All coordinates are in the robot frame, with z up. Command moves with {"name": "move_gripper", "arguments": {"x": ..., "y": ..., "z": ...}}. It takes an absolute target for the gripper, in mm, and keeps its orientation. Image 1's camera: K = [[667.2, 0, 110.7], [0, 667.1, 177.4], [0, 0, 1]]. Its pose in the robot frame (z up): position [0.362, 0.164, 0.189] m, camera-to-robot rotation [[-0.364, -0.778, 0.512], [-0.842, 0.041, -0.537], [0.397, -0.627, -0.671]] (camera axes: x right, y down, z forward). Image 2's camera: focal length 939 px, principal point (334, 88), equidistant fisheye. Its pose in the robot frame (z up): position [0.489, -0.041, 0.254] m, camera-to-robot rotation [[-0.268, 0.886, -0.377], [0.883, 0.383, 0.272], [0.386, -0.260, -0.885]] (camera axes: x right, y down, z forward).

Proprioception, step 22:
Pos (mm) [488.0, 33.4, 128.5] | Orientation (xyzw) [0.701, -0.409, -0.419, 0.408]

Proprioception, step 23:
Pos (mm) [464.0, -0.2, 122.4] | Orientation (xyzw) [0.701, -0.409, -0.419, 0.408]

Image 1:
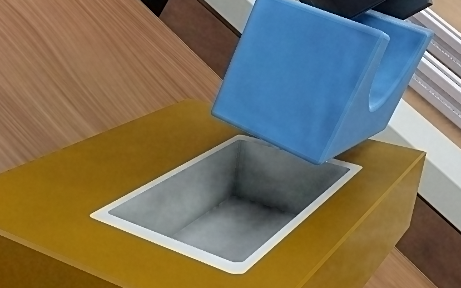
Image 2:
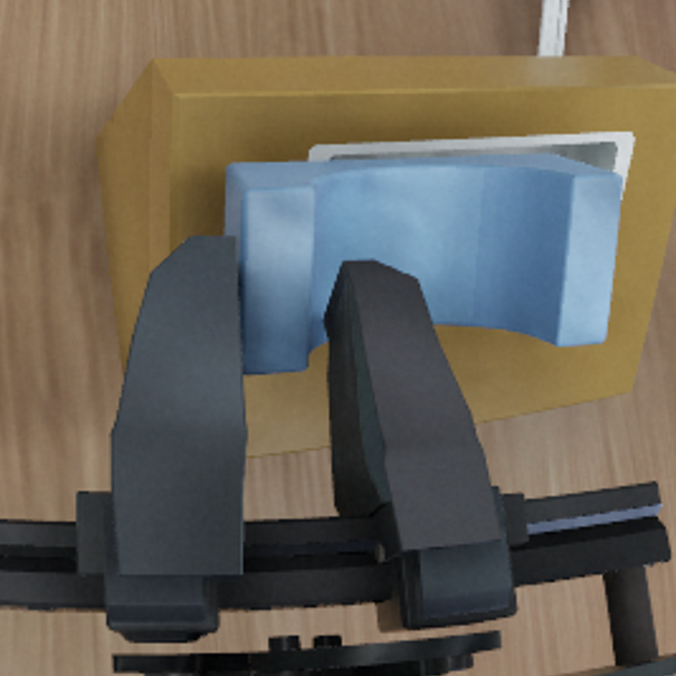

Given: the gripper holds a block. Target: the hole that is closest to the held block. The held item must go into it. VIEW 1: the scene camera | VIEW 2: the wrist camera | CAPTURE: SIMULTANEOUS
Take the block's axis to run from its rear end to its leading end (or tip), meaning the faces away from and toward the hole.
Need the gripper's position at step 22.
[488.0, 33.4, 128.5]
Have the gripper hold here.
{"name": "move_gripper", "arguments": {"x": 464.0, "y": -0.2, "z": 122.4}}
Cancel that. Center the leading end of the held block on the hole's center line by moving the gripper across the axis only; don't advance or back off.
{"name": "move_gripper", "arguments": {"x": 459.0, "y": 23.9, "z": 121.3}}
